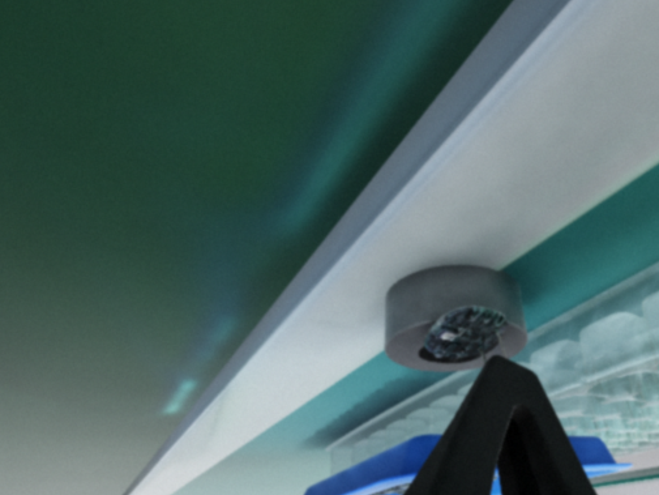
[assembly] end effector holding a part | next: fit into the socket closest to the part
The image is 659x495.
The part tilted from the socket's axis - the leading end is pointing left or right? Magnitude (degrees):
left, 5 degrees
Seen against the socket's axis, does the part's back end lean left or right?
right
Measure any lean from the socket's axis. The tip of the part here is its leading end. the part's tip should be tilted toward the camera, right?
yes
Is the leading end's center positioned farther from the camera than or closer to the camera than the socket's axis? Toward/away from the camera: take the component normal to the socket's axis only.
closer
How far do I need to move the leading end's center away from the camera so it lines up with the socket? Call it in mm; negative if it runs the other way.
+17.7
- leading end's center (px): (465, 332)
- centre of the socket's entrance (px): (457, 349)
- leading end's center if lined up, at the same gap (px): (458, 354)
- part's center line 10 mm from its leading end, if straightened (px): (468, 365)
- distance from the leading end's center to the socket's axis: 17.9 mm
